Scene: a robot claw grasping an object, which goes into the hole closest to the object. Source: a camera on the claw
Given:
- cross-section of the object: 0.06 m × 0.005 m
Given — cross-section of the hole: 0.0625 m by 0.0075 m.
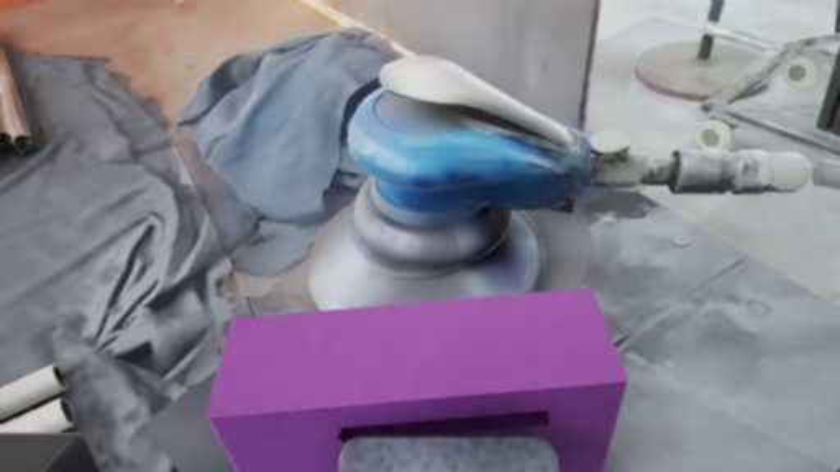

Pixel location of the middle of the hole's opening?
(446, 426)
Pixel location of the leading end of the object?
(446, 434)
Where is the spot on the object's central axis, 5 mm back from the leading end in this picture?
(447, 452)
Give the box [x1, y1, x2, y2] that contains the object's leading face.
[350, 431, 545, 437]
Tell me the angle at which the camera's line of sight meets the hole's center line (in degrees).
58°
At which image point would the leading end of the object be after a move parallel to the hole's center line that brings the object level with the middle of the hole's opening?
(446, 426)
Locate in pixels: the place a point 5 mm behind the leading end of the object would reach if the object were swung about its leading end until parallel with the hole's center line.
(448, 450)
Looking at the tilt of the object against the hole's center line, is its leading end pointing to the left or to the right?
right
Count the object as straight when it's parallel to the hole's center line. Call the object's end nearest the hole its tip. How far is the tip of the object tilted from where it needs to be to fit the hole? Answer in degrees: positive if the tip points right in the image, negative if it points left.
+5°
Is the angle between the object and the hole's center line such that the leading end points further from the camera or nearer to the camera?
nearer
